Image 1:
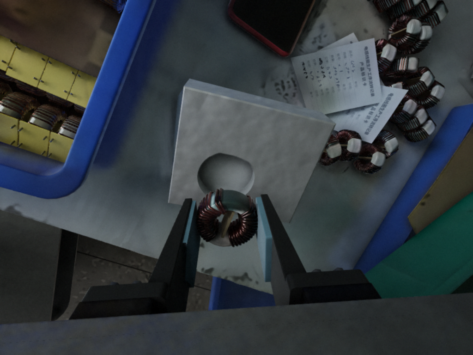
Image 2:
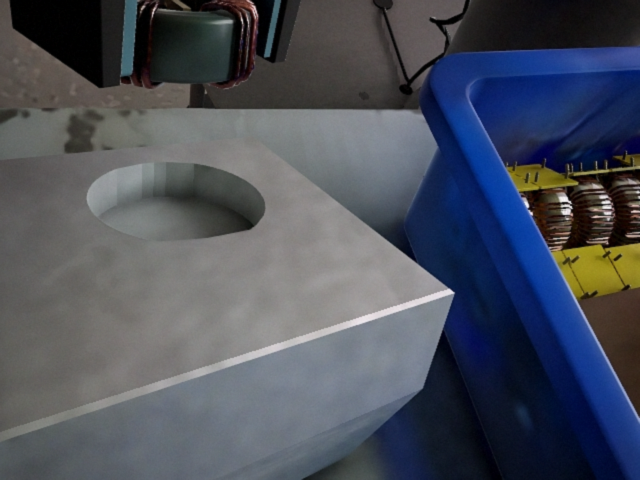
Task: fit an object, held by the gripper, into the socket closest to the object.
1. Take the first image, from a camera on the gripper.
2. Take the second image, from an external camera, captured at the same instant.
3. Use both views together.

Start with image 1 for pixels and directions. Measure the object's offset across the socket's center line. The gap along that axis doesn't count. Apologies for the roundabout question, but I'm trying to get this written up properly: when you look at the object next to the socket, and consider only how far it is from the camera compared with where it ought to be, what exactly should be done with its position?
Move it closer to the camera
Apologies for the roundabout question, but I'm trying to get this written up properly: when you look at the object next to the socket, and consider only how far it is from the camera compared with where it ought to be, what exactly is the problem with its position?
It's too far from the camera
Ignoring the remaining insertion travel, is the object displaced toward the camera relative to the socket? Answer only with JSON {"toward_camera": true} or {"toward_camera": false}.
{"toward_camera": false}
